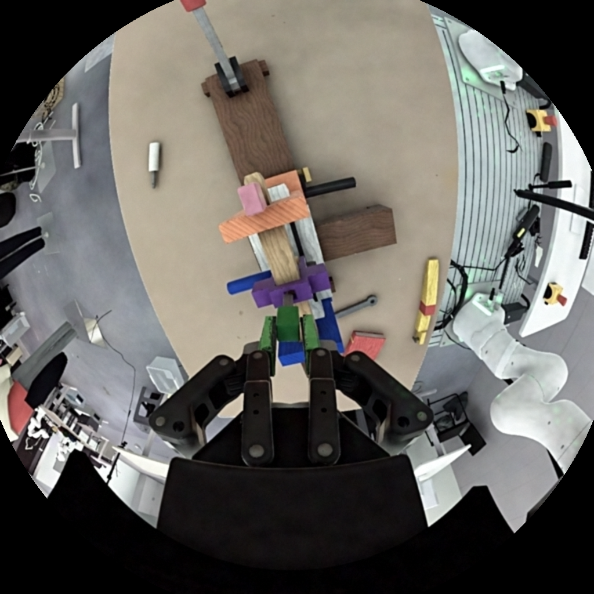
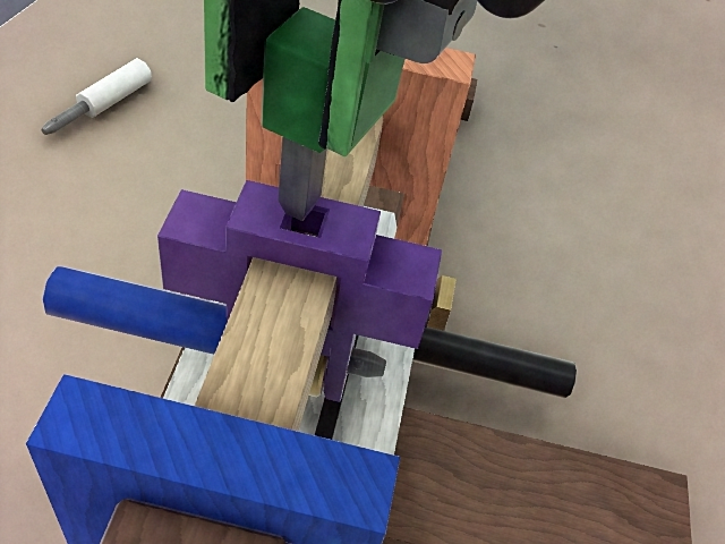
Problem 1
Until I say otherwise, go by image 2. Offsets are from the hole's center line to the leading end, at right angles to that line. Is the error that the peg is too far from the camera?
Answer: Yes
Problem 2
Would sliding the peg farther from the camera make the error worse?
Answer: Yes
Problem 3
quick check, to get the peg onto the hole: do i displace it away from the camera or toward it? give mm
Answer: toward the camera, 1.0 mm
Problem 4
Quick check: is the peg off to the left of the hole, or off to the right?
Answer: It's off to the left.
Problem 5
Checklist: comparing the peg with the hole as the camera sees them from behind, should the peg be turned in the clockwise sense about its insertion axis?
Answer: No
